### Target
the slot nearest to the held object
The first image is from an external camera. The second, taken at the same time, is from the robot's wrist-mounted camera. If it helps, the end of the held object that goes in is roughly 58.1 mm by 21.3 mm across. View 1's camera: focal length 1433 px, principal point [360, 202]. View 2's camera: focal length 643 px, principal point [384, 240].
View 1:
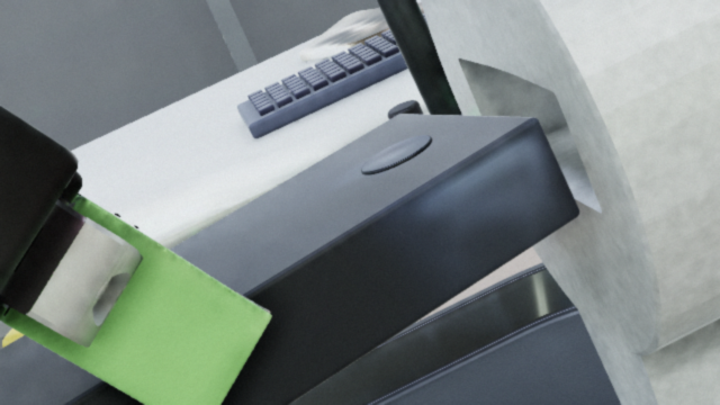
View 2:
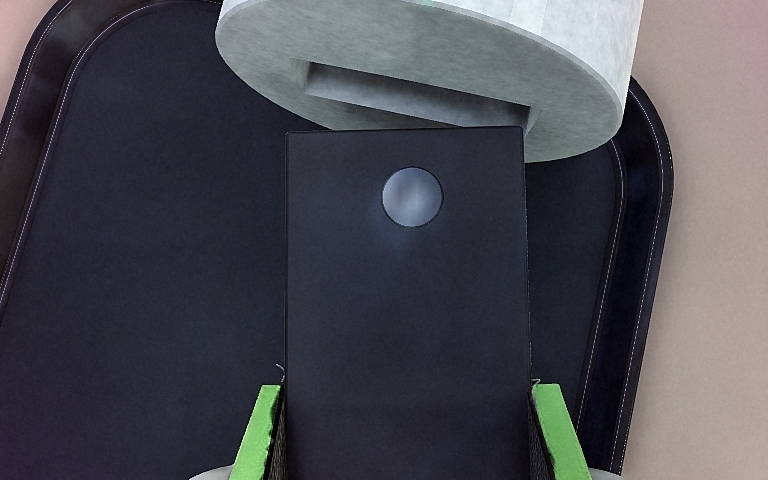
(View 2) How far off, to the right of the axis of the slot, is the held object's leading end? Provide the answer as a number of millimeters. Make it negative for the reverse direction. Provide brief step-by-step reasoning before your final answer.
Leading end at [403, 138], slot at [413, 100]
Gap along the axis ≈ 9.5 mm
Pushed straight in, it lands at [411, 103]
Its miss has a component of 1.1 px left
Scale that way ≈ 3.88 px/mm
Offset = 1.1 / 3.88 = 0.3 mm
Answer: -0.3

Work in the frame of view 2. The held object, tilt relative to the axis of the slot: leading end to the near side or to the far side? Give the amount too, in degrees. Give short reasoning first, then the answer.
If it were straight, the held object would be seen about 74° from end-on
It's seen about 75° from end-on
Its rear end leans 75 - 74 = 1° to the far side, so its leading end points to the near side
Answer: 1° to the near side

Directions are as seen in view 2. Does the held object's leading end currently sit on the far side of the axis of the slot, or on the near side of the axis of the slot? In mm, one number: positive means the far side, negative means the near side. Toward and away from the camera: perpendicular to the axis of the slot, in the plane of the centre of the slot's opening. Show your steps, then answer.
View 2: leading end at [403, 138], slot at [413, 100]
View 1: leading end at [484, 158], slot at [522, 126]
Let g be the gap along the axis, d the offset away from view 2's camera, and s the offset to the right in view 2
s ≈ -0.3 mm
In view 2 it looks 9.8 mm out along the axis: 0.94 g + 0.34 d = 9.8
In view 1 it looks 2.4 mm across the axis (down is positive): 0.95 d + 0.32 s = 2.4
Solving: g = 9.5 mm, d = 2.6 mm
Answer: 2.6

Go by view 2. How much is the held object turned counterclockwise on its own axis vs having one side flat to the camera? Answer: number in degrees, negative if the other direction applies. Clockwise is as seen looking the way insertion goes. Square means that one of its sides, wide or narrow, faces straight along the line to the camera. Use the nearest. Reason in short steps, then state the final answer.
Across its leading end, its midline runs from [292, 141] to [517, 134]
Square to the camera, that would run from [292, 140] to [517, 135]
So it's rolled about 1° counterclockwise
Answer: 1

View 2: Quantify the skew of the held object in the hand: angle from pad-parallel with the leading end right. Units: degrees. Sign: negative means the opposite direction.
0

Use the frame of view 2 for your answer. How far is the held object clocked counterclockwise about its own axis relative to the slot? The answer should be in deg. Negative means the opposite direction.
1

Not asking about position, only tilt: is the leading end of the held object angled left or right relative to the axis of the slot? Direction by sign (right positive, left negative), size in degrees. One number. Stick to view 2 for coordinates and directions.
-13
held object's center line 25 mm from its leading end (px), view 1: [383, 221]
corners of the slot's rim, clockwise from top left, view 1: [455, 54], [553, 88], [603, 214], [498, 157]
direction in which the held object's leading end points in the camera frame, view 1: [0.81, -0.49, 0.32]
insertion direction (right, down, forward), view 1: [0.89, -0.43, 0.11]
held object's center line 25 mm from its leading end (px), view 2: [405, 234]
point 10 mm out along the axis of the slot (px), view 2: [405, 137]
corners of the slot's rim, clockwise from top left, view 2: [287, 55], [544, 108], [523, 139], [303, 93]
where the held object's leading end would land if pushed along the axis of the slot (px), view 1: [526, 138]
